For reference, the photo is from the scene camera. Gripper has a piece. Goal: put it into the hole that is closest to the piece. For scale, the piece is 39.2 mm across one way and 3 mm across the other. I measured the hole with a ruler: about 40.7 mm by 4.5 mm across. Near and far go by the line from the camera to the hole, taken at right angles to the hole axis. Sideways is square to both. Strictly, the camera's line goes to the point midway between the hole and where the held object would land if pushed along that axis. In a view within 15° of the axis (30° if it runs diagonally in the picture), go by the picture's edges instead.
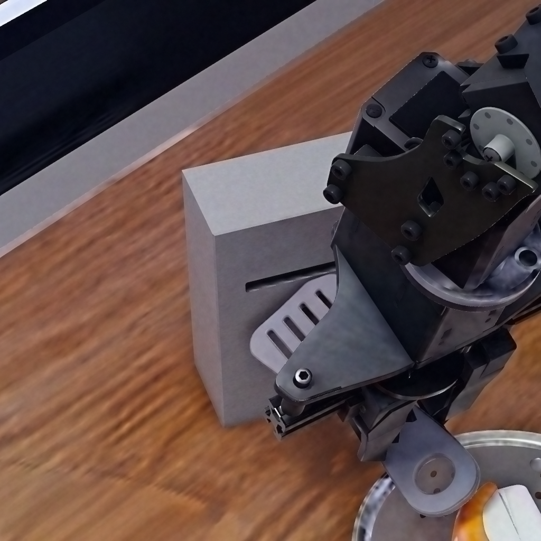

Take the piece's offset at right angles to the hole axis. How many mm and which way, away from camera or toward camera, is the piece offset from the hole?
5 mm away from the camera.
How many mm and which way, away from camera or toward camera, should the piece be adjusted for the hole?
5 mm toward the camera.
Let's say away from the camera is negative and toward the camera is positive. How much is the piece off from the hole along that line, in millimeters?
-5 mm
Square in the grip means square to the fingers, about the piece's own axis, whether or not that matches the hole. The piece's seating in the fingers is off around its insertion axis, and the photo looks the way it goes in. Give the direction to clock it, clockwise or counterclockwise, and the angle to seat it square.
clockwise, 25°
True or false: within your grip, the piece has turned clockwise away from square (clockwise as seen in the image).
False
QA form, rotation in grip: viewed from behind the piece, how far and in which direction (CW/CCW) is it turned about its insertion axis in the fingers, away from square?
25° CCW
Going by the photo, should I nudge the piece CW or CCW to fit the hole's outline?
Nudge it 26° CW.
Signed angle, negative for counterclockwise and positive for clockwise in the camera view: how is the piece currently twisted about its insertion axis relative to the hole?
-26°
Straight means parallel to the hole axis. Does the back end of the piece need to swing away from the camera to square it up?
No
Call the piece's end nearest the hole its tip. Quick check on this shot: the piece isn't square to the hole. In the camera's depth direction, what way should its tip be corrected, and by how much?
Away from the camera, 5°
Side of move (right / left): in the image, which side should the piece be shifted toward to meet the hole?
Right
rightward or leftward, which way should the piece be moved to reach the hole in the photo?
rightward
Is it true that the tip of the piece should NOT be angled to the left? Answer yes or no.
yes
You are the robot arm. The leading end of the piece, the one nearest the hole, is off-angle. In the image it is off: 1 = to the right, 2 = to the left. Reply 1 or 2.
2
